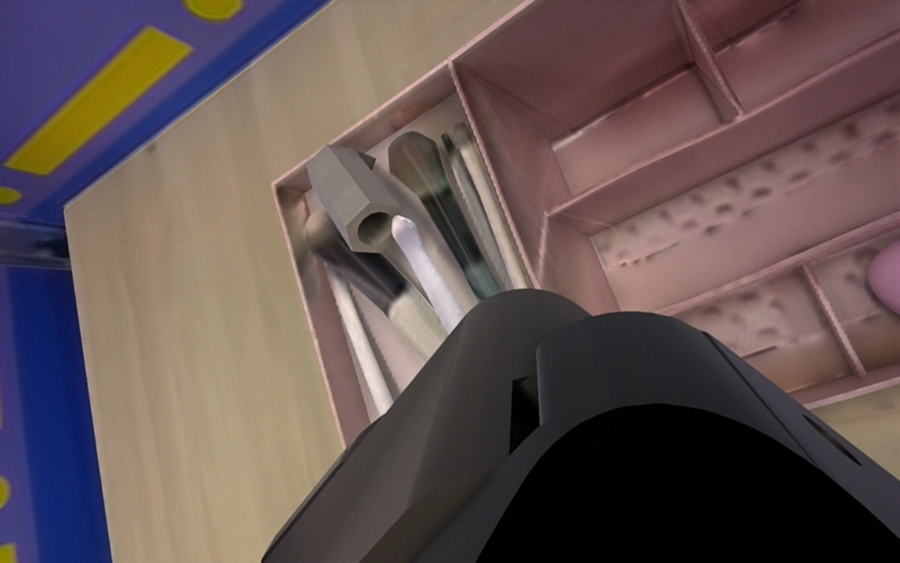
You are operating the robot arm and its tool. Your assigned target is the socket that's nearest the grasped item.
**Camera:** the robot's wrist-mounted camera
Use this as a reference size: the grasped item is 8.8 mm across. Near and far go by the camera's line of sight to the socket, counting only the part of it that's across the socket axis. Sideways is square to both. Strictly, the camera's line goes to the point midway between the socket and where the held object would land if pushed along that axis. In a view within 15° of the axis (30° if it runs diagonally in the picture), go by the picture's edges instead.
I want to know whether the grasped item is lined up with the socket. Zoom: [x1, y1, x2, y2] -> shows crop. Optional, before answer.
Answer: [320, 180, 460, 320]
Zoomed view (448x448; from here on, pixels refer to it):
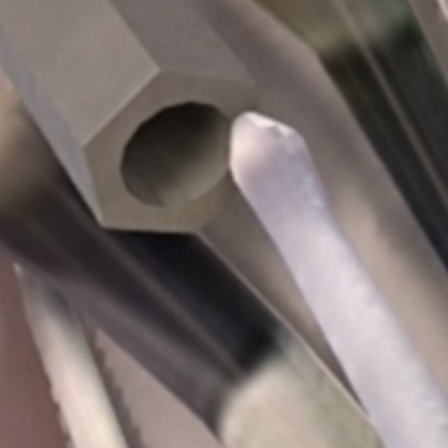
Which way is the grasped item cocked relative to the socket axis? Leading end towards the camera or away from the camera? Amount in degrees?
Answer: Away, 8°
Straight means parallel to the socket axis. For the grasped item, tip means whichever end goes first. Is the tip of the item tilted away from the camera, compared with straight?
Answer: Yes
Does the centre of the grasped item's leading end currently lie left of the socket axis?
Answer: No
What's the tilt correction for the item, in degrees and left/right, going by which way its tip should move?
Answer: 5° left
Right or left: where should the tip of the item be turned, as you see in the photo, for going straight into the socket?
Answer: left
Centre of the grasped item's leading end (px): [248, 127]
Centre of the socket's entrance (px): [179, 155]
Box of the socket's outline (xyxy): [120, 102, 235, 206]
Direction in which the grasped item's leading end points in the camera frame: [-0.35, -0.56, 0.75]
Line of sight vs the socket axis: 40°
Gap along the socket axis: 3 mm
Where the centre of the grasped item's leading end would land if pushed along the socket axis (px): [237, 113]
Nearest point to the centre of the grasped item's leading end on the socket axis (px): [189, 170]
